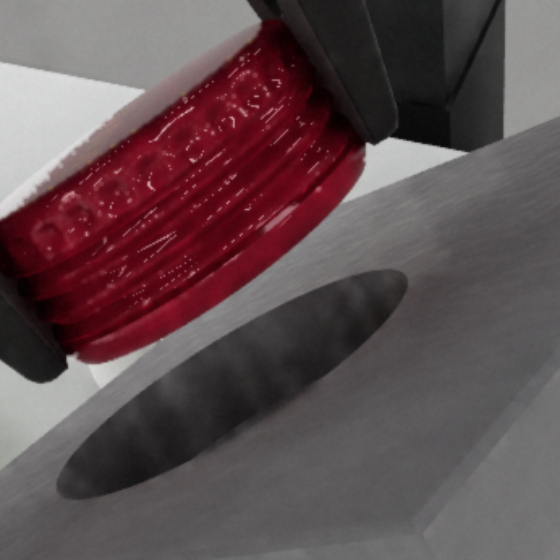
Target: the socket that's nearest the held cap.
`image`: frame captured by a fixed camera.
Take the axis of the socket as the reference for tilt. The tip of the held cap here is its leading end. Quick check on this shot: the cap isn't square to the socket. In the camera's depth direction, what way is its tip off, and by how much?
Away from the camera, 3°
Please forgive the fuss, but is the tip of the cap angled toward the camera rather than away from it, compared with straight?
No
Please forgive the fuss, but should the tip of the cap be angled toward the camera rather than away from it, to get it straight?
Yes
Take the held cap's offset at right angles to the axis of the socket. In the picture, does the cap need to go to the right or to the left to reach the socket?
It needs to go to the left.
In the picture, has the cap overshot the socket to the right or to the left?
It has overshot to the right.
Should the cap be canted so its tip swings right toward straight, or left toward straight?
Left
